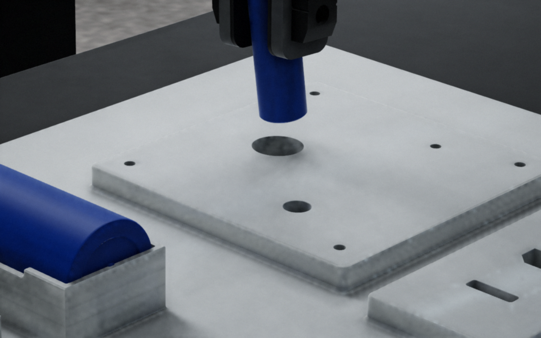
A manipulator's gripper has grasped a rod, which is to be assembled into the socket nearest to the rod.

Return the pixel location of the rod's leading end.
[283, 114]
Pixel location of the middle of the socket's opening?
[277, 145]
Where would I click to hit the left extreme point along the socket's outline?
[251, 145]
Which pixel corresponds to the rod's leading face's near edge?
[283, 123]
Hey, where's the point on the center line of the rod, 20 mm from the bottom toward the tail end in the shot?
[278, 58]
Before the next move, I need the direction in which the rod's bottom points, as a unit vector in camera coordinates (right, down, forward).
[0.09, 0.91, 0.42]
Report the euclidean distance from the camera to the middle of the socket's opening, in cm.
70.7 cm
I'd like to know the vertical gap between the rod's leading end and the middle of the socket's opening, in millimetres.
10.1 mm
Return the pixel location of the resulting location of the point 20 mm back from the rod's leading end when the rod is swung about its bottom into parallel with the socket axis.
[284, 57]
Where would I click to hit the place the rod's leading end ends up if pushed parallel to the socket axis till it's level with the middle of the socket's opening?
[282, 142]
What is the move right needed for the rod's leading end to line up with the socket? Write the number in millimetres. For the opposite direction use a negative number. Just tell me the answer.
-1.6
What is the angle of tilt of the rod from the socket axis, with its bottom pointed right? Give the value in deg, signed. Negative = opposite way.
6
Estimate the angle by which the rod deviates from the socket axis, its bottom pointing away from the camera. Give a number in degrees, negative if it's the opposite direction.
2
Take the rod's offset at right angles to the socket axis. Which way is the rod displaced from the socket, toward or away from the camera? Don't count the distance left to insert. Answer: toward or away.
away
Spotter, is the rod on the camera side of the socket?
No
